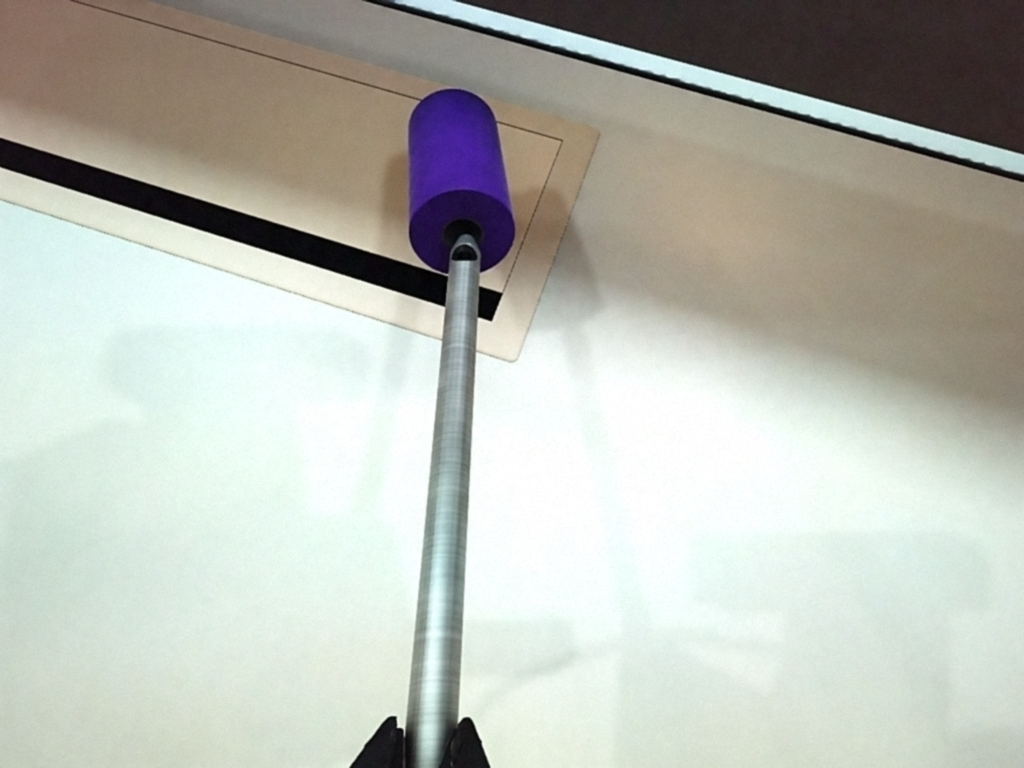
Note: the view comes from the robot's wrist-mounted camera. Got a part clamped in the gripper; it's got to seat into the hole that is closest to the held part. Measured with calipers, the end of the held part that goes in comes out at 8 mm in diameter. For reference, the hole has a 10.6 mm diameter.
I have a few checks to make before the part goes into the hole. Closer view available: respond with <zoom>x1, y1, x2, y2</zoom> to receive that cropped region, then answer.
<zoom>420, 170, 560, 310</zoom>
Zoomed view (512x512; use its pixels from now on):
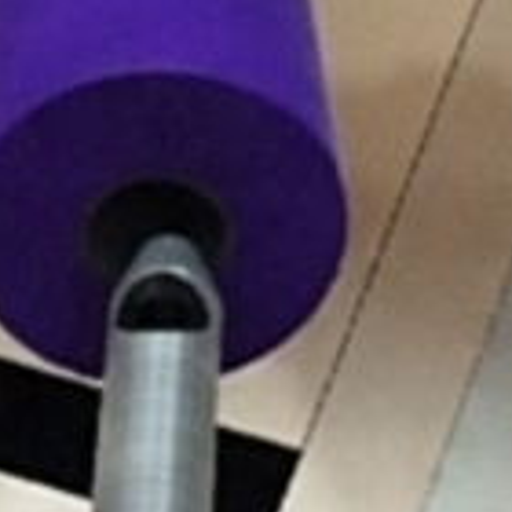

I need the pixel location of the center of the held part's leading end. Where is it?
(170,258)

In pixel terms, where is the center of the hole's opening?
(156,238)

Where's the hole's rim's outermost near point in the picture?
(150,179)

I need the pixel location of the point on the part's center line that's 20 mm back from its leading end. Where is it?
(156,441)

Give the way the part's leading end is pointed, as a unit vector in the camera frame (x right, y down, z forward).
[0.00, -0.76, 0.65]

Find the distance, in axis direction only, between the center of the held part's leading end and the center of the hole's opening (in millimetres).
5.4 mm

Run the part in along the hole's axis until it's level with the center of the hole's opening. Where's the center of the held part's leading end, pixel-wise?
(165,213)

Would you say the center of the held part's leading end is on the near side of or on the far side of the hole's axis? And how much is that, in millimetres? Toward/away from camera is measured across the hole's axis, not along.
Near side, 2.2 mm

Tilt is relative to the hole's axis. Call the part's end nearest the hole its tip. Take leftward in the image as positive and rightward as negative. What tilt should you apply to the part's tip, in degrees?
6°

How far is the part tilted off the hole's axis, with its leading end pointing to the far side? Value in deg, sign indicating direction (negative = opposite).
0
